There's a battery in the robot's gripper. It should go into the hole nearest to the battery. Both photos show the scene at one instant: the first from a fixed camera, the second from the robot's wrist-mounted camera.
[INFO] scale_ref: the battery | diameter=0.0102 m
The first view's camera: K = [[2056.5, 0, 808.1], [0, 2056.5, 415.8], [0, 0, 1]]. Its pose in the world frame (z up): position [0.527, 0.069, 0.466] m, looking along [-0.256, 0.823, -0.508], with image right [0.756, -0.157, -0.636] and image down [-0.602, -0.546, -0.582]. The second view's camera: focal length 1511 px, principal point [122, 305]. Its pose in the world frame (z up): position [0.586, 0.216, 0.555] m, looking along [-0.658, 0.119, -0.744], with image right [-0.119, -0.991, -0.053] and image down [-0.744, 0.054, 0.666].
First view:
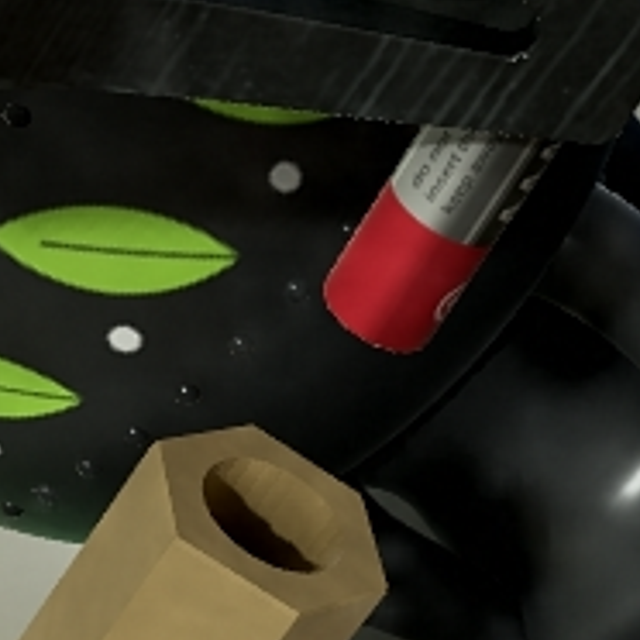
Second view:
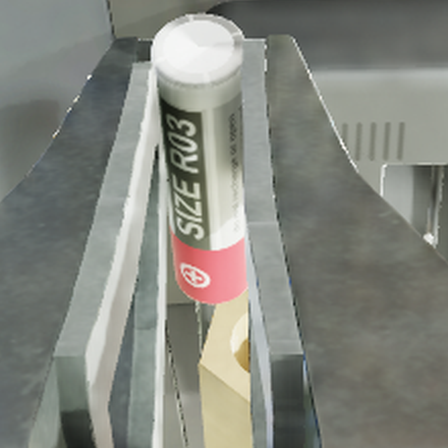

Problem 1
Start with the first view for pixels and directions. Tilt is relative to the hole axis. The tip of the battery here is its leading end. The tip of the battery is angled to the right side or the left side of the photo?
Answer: It is angled to the right side.
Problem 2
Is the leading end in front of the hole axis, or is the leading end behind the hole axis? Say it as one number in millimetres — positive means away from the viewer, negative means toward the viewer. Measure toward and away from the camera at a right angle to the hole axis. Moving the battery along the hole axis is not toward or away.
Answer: 8.0
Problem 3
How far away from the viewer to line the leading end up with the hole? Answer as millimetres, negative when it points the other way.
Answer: -8.0
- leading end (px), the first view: [367, 325]
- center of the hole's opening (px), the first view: [274, 514]
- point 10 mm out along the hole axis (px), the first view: [332, 435]
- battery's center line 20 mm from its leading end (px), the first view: [481, 150]
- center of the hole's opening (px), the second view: [280, 341]
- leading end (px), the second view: [215, 278]
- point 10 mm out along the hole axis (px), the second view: [280, 300]
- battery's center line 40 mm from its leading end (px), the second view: [200, 74]
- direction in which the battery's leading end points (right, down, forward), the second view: [0.09, 0.54, 0.84]
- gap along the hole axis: 16.3 mm
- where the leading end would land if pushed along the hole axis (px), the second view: [219, 347]
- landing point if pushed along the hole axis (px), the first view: [275, 453]
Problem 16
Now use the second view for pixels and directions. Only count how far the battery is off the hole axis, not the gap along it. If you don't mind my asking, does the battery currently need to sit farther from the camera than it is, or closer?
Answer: farther
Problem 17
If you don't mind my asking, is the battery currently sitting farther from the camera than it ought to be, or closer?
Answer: closer
